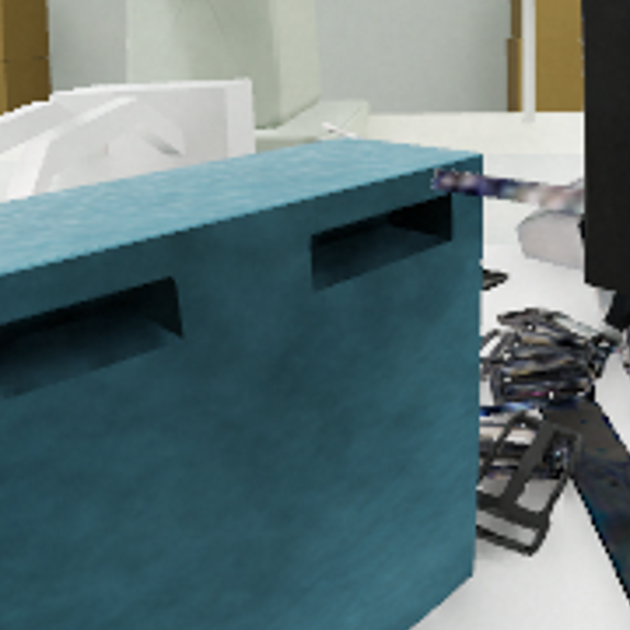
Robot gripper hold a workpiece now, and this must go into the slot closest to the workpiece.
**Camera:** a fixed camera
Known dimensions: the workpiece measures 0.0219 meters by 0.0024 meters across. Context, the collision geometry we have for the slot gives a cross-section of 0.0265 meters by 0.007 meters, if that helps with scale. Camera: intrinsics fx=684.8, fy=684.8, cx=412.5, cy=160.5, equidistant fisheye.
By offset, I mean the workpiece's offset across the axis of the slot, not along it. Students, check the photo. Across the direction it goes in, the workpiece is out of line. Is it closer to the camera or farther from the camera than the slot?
Farther

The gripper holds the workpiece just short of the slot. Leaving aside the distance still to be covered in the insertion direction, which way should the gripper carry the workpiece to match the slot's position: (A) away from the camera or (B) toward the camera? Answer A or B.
B

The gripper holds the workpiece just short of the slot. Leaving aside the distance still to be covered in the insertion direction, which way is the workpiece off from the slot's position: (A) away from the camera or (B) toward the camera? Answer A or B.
A

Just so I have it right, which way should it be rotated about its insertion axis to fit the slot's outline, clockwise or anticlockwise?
Anticlockwise

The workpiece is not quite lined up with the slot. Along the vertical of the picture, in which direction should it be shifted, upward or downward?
Downward

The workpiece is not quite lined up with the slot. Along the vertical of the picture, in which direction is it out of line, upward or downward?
Upward

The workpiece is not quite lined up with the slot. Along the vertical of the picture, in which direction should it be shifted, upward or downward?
Downward
